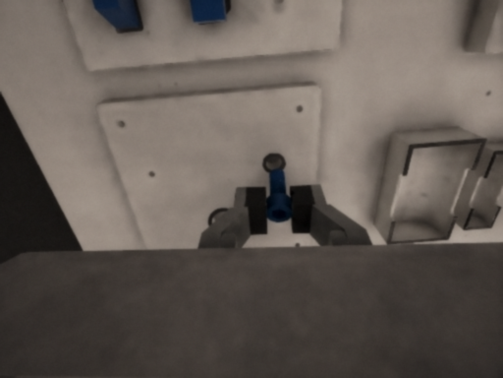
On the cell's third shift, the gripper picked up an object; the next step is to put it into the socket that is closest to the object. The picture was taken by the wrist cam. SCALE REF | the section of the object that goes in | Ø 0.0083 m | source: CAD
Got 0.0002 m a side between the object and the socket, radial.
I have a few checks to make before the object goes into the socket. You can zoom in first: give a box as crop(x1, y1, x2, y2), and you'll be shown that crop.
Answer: crop(240, 130, 340, 230)
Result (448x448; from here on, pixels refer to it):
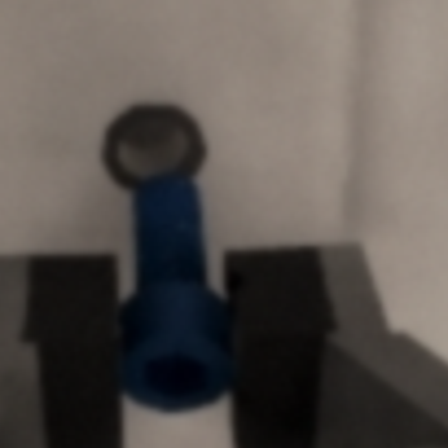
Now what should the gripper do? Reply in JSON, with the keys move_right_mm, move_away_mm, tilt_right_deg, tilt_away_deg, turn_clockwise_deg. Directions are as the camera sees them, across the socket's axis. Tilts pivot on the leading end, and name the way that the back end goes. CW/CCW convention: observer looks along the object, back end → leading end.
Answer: {"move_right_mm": -0.2, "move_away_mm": -3.7, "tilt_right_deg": 7, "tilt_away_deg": -13, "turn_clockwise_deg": 0}
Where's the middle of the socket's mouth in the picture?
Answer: [153, 150]
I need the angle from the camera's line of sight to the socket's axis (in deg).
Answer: 25
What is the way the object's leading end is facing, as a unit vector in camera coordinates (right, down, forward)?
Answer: [0.03, -0.70, 0.71]
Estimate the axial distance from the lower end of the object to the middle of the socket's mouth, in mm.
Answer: 5.5
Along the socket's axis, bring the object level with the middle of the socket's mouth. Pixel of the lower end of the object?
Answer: [161, 175]
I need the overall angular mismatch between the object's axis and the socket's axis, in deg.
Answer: 15
